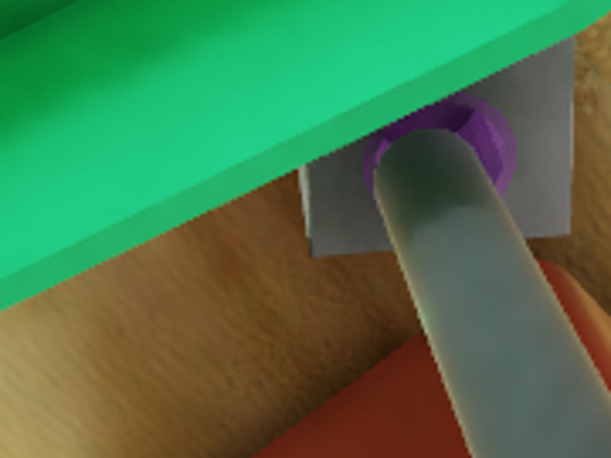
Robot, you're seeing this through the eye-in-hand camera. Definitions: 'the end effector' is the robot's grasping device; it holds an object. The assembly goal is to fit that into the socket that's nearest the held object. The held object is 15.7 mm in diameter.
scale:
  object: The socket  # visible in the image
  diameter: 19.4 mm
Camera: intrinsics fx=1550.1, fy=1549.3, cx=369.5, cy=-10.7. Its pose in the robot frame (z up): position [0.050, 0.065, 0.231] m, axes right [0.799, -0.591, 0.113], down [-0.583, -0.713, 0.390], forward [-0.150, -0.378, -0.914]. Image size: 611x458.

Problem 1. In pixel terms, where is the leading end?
(425, 174)
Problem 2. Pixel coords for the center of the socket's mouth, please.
(440, 160)
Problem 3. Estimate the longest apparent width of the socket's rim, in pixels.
131 px
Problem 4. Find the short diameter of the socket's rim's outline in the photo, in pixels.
112 px
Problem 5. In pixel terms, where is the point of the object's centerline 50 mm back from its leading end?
(504, 345)
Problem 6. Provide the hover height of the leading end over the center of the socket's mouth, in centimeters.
0.77 cm
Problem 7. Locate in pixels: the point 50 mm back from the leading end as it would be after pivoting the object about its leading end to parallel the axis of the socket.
(488, 390)
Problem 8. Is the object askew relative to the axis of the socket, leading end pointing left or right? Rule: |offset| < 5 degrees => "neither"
neither
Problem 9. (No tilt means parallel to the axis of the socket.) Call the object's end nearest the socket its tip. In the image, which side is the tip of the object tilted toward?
Left
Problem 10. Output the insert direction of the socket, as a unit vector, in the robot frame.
[0.00, 0.00, -1.00]
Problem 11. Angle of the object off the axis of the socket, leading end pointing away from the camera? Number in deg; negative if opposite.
6
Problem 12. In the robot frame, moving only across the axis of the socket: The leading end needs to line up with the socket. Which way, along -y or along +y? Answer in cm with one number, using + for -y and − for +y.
0.38
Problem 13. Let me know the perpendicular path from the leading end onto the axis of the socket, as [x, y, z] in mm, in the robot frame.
[1.4, -3.8, 0.0]
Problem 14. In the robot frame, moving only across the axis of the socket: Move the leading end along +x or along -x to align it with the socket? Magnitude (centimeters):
+x, 0.14 cm
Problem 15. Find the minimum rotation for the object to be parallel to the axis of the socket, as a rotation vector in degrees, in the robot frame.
[4, -6, 0]
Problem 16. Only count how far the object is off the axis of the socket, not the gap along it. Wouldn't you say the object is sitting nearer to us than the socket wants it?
Yes
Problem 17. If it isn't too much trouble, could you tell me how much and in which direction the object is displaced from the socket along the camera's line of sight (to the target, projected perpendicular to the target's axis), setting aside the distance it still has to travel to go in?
3.1 mm toward the camera
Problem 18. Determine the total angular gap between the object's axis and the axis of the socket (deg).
7 degrees
